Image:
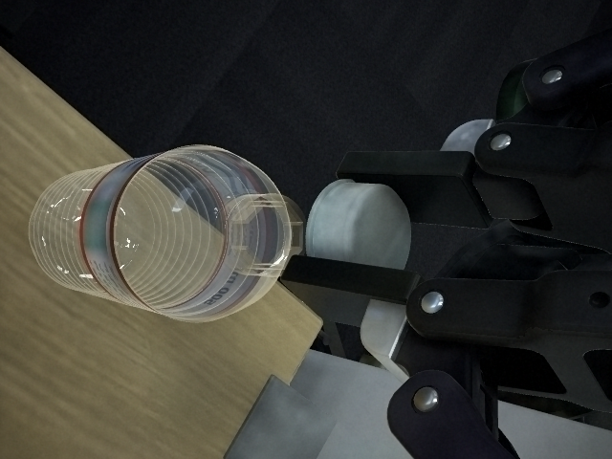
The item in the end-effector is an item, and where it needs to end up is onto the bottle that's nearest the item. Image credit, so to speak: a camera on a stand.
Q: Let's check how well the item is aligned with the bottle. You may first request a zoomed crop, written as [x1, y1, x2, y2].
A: [210, 150, 420, 360]
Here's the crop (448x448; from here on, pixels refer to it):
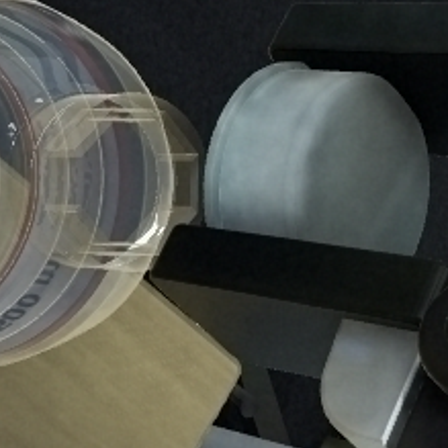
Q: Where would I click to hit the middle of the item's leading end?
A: [285, 183]
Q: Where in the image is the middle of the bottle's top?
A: [138, 182]
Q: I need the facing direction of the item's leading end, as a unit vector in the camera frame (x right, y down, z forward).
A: [-0.73, -0.06, 0.68]
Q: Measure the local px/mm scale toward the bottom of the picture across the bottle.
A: 7.1
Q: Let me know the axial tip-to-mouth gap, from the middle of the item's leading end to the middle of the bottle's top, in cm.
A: 3.32 cm
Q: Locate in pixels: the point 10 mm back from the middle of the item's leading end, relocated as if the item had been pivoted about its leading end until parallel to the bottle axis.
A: [340, 184]
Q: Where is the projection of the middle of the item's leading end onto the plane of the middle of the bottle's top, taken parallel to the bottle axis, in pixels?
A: [135, 180]
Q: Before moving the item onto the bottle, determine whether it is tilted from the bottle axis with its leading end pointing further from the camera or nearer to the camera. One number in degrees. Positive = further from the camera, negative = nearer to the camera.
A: -11.3
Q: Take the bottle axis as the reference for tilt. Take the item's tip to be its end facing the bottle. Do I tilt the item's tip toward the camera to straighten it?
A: No.
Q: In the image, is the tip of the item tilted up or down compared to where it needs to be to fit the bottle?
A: up
